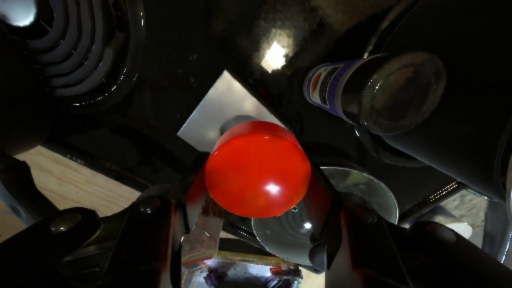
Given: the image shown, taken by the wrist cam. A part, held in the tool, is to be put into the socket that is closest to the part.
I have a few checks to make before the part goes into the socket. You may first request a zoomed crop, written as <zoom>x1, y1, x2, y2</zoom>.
<zoom>120, 50, 330, 260</zoom>
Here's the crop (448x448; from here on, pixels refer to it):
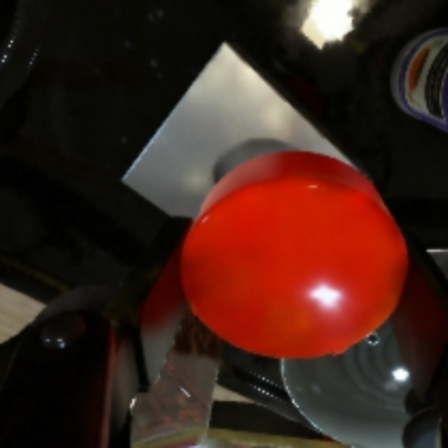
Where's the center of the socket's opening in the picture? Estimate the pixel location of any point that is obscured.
(263, 190)
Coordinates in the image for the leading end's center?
(292, 235)
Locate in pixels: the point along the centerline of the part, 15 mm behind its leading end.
(292, 265)
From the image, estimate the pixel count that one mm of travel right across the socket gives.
1.9
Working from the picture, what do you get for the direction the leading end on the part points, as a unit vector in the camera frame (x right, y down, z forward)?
[0.00, -0.43, 0.90]
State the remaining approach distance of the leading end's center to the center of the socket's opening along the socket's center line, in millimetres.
Unclear at this size: roughly 65 to 83 mm. A closer look would help.
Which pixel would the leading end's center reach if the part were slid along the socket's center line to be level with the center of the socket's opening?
(292, 163)
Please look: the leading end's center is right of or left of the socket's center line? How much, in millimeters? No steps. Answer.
13 mm right
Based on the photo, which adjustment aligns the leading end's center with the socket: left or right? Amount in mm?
13 mm left
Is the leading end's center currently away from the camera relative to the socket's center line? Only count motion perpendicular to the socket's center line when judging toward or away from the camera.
No
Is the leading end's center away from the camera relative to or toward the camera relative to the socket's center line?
Toward
